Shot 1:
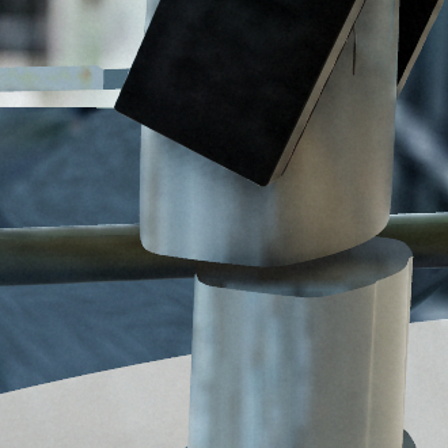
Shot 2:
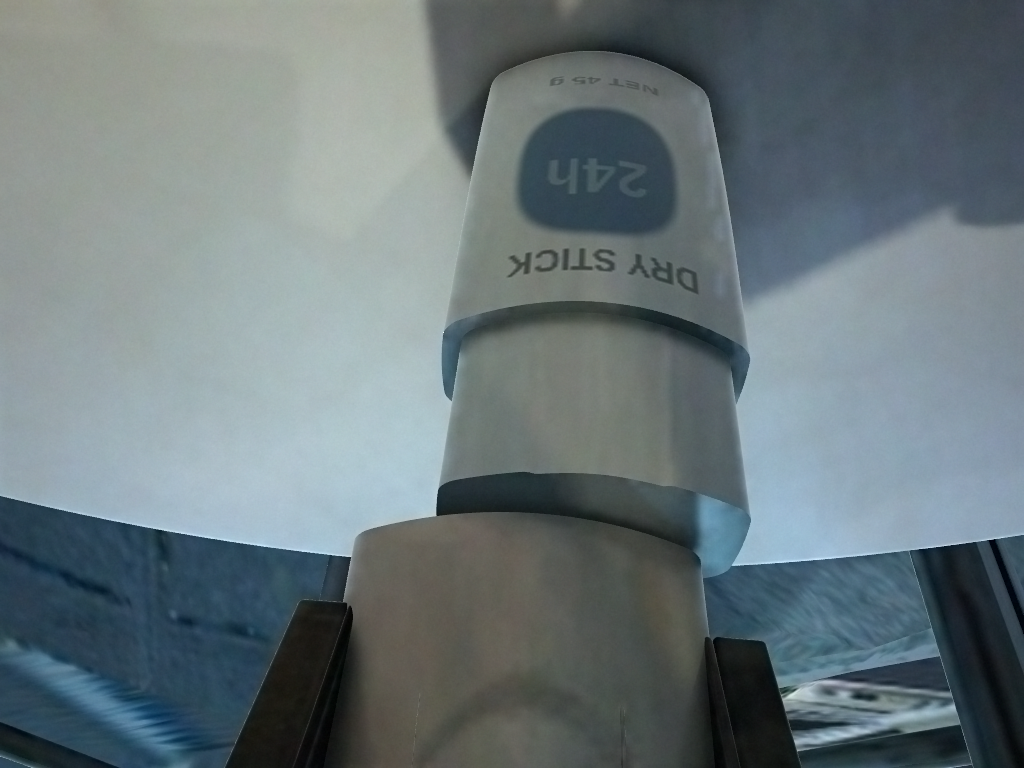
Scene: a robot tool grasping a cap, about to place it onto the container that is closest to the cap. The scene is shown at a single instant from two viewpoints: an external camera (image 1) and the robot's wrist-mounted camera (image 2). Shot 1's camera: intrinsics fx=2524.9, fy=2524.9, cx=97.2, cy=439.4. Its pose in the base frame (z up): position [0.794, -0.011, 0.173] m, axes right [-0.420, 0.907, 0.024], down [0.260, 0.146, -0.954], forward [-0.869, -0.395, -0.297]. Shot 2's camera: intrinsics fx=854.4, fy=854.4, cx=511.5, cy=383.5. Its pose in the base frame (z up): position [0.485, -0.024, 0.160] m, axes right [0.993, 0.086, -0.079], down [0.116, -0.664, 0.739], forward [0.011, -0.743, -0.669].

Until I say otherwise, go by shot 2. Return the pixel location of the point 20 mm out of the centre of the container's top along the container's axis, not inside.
(585, 685)
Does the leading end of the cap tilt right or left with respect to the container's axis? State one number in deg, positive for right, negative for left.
-1
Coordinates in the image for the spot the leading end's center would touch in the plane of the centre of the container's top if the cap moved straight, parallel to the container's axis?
(526, 559)
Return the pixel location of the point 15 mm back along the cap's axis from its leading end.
(519, 684)
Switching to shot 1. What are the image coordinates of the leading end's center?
(267, 222)
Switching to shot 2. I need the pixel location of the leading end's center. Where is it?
(525, 574)
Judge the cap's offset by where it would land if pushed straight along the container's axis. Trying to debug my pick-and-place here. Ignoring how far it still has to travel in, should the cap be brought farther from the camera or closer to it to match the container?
Closer
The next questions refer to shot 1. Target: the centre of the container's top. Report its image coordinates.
(306, 258)
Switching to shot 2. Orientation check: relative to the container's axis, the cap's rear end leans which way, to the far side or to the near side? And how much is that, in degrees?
0°
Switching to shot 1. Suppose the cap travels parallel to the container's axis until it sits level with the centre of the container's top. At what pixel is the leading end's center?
(266, 240)
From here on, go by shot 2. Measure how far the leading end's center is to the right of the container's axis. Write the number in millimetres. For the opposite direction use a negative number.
-8.0
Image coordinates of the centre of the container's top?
(588, 533)
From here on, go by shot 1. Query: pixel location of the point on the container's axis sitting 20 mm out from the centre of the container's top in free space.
(313, 101)
